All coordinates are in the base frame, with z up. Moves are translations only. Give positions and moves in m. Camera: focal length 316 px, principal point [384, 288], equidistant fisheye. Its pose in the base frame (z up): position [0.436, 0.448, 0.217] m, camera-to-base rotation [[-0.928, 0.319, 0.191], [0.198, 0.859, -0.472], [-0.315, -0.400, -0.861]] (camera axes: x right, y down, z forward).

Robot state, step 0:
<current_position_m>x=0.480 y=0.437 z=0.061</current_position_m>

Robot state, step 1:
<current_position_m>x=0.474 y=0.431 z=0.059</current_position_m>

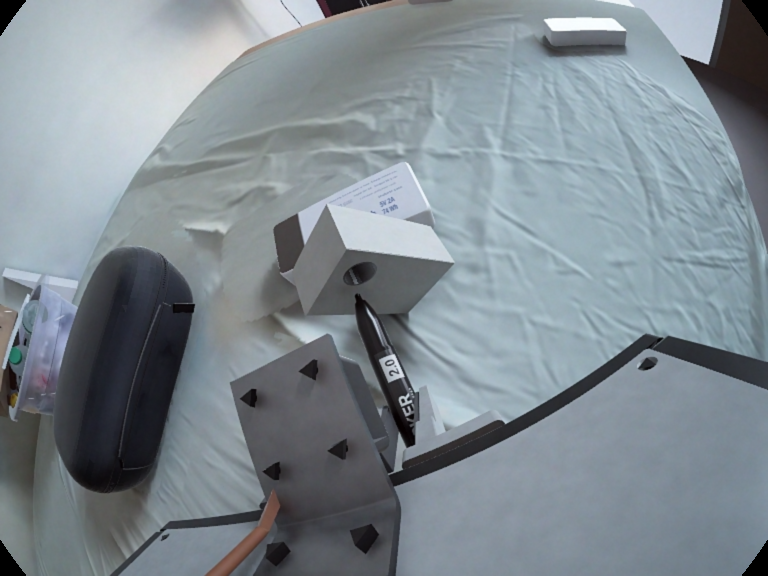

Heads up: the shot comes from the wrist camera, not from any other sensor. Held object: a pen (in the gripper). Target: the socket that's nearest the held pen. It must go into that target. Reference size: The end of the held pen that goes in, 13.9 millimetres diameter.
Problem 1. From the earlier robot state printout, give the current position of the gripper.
x=0.474 y=0.431 z=0.059
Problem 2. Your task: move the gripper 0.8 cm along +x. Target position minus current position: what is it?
x=0.008 y=0.000 z=0.000
